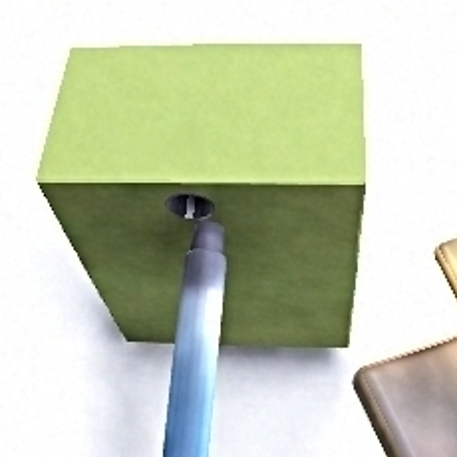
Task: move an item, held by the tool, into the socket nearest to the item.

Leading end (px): [209, 227]
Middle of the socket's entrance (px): [189, 206]
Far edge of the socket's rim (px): [188, 218]
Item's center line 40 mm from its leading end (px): [187, 429]
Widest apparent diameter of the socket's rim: 44 px
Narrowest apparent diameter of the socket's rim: 23 px
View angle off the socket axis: 59°
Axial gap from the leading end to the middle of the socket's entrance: 3 mm
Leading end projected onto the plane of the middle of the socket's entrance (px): [210, 213]
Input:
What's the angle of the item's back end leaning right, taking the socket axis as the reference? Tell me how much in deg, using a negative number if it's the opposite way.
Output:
-1
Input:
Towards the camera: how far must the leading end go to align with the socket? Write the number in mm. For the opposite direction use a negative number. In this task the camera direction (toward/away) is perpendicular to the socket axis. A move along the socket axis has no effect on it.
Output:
2
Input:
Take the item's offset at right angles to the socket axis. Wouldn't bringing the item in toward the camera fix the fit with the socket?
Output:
Yes
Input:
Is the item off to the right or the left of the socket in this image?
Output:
The right
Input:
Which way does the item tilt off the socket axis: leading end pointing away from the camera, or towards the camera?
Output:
Towards
